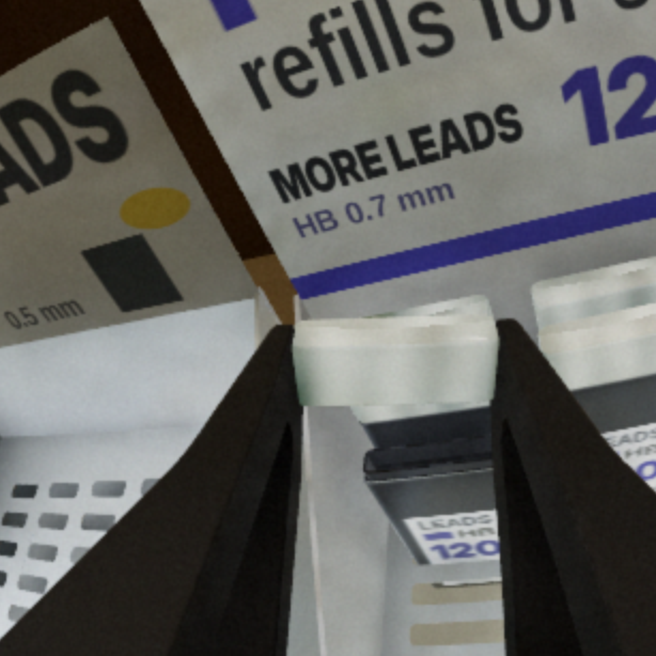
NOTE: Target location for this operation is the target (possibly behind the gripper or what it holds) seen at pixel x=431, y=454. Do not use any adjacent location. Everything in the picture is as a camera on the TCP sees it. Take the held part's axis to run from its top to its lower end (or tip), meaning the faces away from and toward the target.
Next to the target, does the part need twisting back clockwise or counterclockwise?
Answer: clockwise
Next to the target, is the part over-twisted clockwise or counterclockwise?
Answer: counterclockwise
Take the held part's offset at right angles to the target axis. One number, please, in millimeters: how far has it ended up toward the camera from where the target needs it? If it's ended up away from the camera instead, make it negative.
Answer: +9 mm
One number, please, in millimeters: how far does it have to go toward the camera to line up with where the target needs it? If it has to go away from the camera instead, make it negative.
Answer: -9 mm
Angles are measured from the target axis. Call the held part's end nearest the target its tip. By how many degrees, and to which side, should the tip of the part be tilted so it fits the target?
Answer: 18° to the right
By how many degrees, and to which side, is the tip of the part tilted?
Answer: 18° to the left
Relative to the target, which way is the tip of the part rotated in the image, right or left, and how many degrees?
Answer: Left, 18 degrees
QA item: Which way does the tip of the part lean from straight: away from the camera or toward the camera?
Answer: The tip leans 6° toward the camera.
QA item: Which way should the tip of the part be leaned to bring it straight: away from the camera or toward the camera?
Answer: The tip should be leaned 6° away from the camera.
